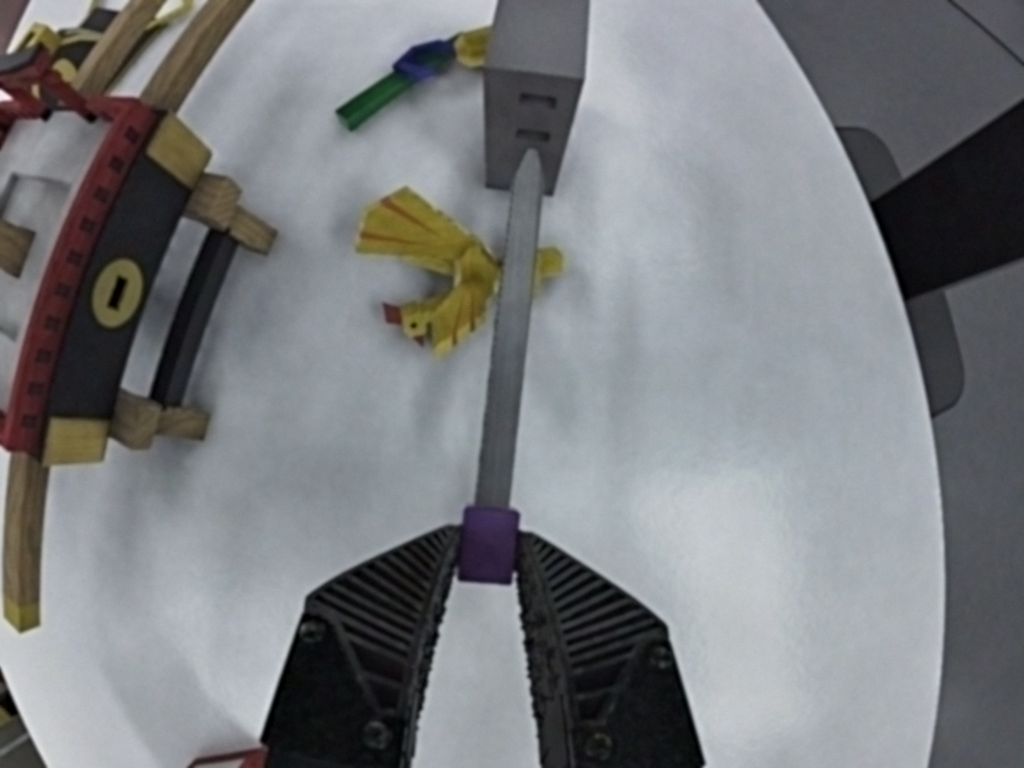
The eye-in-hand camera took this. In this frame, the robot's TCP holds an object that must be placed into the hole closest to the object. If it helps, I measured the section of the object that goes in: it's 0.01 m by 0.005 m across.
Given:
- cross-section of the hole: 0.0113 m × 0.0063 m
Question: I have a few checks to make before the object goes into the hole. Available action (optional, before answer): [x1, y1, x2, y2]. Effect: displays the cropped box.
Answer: [460, 120, 610, 270]
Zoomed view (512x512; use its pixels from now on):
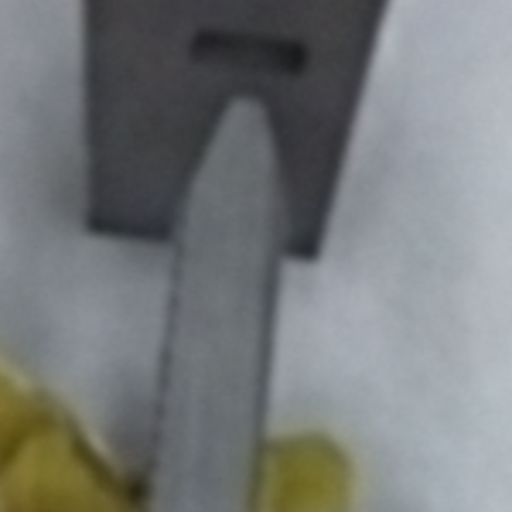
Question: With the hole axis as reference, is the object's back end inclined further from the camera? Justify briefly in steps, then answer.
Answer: Leading end at (244, 107)
30 mm back along its center line: (213, 372)
If it were straight, that would be at (210, 378)
The difference has a component of 5.6 px nearer to the camera
At about 4.23 px/mm, that's 5.6 / 4.23 = 1.3 mm
Its back end leans asin(1.3 / 30) = 2° that way, so its leading end points further from the camera
Answer: No
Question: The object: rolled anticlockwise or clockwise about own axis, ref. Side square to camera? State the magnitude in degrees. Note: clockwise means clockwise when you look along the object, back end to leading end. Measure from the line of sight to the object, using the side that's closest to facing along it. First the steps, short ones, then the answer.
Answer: Across its leading end, its midline runs from (220, 103) to (268, 112)
Square to the camera, that would run from (220, 105) to (268, 110)
So it's rolled about 6° clockwise
Answer: Clockwise, 6°
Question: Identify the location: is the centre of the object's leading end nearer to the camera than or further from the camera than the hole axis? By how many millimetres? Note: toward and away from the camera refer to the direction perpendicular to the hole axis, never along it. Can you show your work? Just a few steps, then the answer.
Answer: Leading end at (244, 107), hole at (248, 52)
Gap along the axis ≈ 4.1 mm
Pushed straight in, it lands at (248, 74)
Its miss has a component of 21.6 px further from the camera
Scale that way ≈ 5.47 px/mm
Offset = 21.6 / 5.47 = 3.9 mm
Answer: Further, 3.9 mm
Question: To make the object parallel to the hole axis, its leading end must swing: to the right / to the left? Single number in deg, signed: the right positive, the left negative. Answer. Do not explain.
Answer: 0
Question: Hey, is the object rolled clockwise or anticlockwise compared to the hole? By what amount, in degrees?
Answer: Clockwise, 5°
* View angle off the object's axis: 55°
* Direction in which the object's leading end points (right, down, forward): [0.11, -0.98, 0.13]
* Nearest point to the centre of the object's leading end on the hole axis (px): (244, 86)
